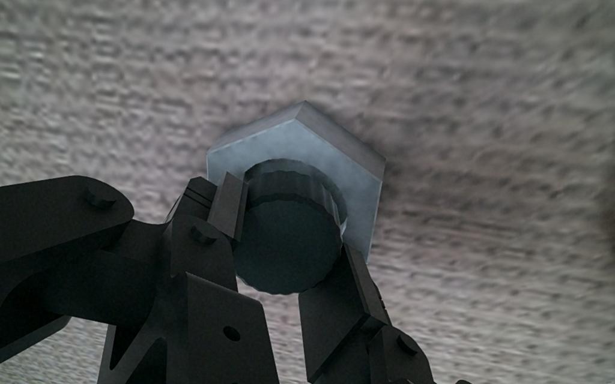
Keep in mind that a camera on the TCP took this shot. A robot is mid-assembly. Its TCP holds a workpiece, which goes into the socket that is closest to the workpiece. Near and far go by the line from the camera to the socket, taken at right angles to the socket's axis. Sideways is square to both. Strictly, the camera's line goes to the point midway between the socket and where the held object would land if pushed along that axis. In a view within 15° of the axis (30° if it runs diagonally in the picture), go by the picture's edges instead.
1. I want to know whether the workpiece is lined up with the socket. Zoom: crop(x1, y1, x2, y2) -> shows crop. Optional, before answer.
crop(200, 50, 410, 260)
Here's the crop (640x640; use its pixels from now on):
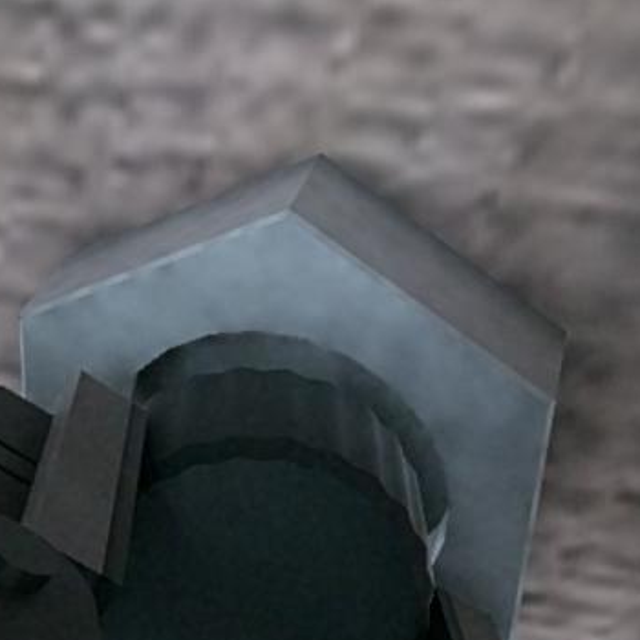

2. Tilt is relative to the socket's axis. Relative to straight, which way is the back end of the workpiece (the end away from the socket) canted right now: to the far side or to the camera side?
Camera side

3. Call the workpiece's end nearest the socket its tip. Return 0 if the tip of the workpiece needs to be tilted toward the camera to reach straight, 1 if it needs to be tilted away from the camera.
0

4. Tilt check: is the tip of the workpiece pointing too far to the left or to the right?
left

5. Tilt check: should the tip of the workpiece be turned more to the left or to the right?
right
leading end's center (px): [253, 522]
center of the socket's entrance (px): [271, 490]
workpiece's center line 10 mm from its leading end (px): [252, 577]
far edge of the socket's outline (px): [216, 614]
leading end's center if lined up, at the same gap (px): [255, 527]
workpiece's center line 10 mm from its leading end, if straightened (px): [225, 586]
